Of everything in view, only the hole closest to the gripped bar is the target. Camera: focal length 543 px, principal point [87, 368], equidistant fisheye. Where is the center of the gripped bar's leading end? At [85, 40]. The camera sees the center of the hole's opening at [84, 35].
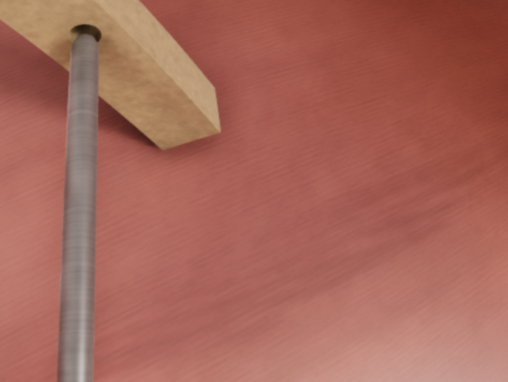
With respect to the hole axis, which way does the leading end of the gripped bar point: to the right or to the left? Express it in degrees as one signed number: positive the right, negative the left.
1
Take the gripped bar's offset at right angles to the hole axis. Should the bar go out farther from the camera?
Yes
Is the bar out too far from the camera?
No
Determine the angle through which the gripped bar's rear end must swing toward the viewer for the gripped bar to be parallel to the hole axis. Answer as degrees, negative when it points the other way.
-1
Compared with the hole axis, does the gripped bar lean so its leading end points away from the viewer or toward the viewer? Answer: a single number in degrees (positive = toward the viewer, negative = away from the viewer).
-1
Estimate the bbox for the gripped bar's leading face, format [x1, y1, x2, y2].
[73, 32, 97, 48]
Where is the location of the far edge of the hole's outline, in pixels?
[84, 46]
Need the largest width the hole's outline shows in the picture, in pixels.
33
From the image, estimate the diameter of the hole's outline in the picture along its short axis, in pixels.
22
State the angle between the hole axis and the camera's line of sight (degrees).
46
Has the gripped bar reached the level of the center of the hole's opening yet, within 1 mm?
no
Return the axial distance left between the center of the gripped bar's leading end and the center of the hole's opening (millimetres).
3.4
